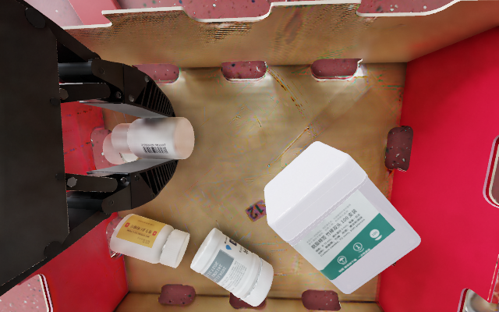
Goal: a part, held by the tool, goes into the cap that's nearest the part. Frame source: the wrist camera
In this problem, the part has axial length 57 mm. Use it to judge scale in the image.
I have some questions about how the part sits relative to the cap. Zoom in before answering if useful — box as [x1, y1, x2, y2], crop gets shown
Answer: [70, 90, 220, 240]
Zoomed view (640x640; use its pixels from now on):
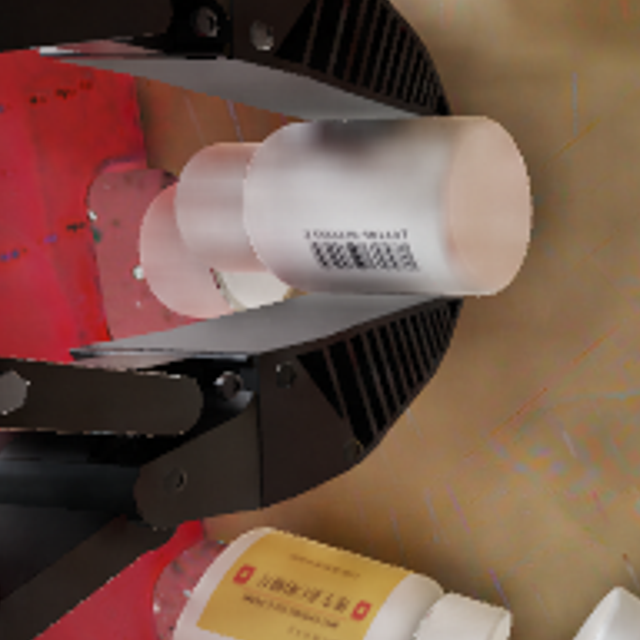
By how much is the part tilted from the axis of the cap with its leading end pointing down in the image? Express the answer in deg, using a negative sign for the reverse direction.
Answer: 0
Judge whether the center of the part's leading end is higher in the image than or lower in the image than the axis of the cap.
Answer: higher
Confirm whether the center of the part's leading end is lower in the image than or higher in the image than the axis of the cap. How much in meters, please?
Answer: higher, 0.0083 m
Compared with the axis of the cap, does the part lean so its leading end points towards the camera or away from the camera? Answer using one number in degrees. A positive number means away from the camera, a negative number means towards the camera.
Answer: 8
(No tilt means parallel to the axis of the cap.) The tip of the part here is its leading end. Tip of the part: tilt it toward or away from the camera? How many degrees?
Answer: Toward, 8°
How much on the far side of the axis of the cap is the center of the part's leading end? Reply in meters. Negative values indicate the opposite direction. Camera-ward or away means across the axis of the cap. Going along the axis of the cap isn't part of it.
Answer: -0.0123
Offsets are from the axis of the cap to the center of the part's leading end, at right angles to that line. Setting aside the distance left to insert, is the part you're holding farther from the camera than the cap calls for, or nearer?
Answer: Nearer
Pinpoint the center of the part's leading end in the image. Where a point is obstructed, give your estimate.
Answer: (232, 208)
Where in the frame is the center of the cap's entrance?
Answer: (259, 248)
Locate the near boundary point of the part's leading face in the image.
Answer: (175, 207)
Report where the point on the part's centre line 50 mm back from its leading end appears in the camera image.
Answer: (457, 206)
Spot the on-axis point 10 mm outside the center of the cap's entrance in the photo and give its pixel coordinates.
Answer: (303, 247)
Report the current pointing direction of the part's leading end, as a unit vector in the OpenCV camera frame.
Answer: [-0.98, -0.01, 0.20]
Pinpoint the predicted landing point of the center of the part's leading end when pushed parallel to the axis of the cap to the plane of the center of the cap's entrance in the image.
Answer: (217, 208)
